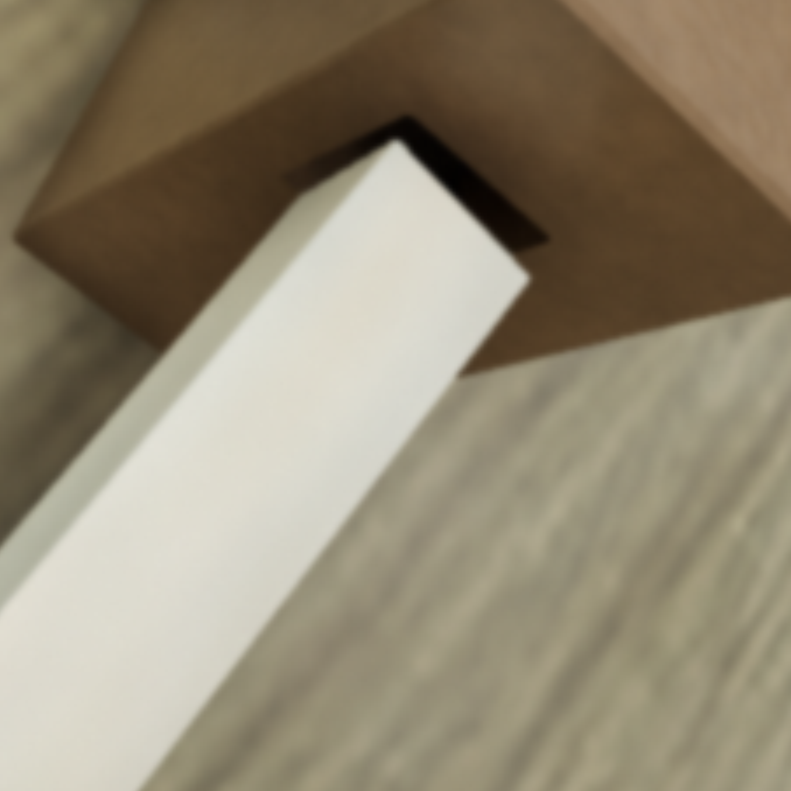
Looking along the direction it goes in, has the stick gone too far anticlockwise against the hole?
Yes
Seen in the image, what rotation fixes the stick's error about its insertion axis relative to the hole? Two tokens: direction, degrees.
clockwise 7.1
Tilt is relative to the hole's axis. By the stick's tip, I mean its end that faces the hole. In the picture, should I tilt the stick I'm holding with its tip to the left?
Yes
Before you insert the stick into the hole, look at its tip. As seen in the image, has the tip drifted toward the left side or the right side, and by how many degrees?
The right side, 12.5 degrees
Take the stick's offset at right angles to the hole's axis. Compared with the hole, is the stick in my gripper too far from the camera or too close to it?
It's too close to the camera.
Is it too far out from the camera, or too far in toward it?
Too far in toward the camera, 2.4 mm.
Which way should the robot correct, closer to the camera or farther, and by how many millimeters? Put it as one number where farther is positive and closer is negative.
+2.4 mm
